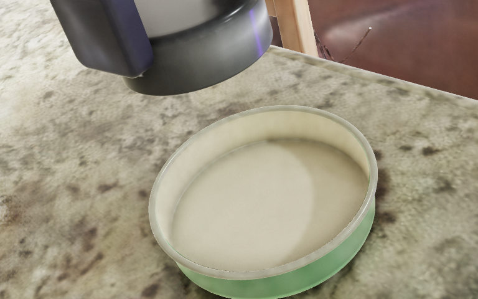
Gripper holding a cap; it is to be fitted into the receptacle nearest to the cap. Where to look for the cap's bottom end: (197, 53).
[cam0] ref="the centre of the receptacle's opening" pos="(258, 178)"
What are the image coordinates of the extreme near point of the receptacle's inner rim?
(288, 262)

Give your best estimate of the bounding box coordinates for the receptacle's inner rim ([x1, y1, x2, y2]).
[153, 108, 370, 270]

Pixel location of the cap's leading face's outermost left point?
(123, 78)

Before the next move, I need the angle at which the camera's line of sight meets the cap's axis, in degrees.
66

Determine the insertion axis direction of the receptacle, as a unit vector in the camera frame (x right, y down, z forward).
[0.25, 0.72, 0.65]

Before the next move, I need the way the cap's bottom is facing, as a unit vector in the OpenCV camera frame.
[0.26, 0.78, 0.56]

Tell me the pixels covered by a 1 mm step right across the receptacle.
3.1

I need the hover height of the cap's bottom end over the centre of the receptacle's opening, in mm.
52

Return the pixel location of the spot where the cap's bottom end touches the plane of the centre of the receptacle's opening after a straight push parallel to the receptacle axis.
(246, 191)

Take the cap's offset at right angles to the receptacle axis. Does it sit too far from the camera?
No.

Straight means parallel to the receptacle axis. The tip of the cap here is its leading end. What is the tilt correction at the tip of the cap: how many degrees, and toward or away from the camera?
6° away from the camera

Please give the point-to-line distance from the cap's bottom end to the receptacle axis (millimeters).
6
